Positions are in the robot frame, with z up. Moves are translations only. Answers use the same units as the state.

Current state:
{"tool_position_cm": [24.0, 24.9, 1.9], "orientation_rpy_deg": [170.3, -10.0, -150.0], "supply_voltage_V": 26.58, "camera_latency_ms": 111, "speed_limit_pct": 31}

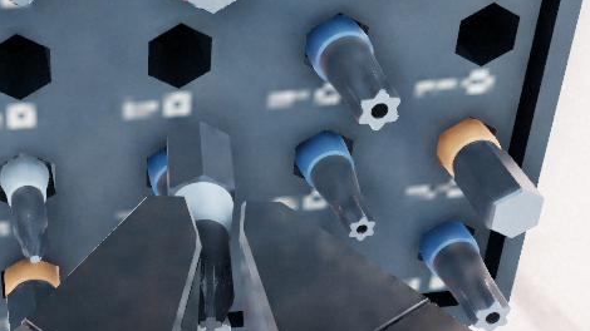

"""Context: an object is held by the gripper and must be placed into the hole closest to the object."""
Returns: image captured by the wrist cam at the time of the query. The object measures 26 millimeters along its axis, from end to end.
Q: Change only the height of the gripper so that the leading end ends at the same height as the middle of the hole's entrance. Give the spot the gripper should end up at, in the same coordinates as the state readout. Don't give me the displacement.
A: [24.0, 24.9, 0.8]
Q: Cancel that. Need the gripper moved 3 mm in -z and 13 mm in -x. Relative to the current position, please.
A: [-1.3, 0.0, -0.3]
